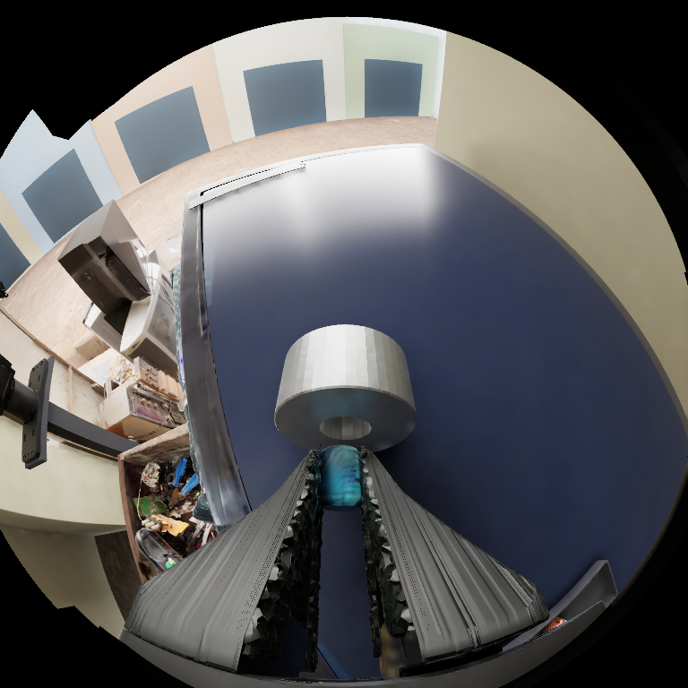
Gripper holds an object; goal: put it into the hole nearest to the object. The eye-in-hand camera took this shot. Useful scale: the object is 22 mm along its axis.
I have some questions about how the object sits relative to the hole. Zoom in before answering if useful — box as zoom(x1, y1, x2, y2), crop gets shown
zoom(270, 390, 410, 530)
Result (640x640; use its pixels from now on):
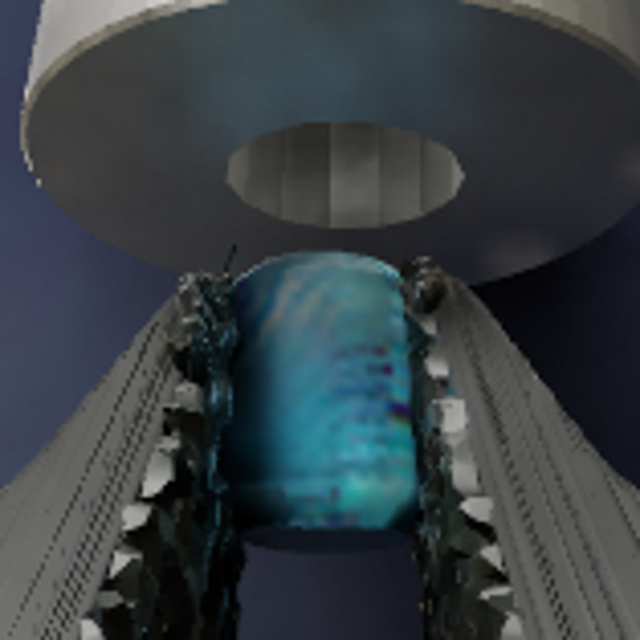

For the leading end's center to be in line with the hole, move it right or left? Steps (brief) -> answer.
Leading end at (324, 281), hole at (344, 179)
Gap along the axis ≈ 10.8 mm
Pushed straight in, it lands at (325, 169)
Its miss has a component of 18.9 px left
Scale that way ≈ 11.45 px/mm
Offset = 18.9 / 11.45 = 1.7 mm
=> right

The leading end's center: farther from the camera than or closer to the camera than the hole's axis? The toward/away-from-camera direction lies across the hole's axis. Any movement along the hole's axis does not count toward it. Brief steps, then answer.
Leading end at (324, 281), hole at (344, 179)
Gap along the axis ≈ 10.8 mm
Pushed straight in, it lands at (325, 169)
Its miss has a component of 10.0 px closer to the camera
Scale that way ≈ 5.3 px/mm
Offset = 10.0 / 5.3 = 1.9 mm
=> closer

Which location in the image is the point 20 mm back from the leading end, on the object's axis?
(322, 514)

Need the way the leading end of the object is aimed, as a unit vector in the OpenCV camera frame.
[0.00, -0.69, 0.72]

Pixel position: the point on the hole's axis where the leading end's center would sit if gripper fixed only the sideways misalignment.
(343, 290)
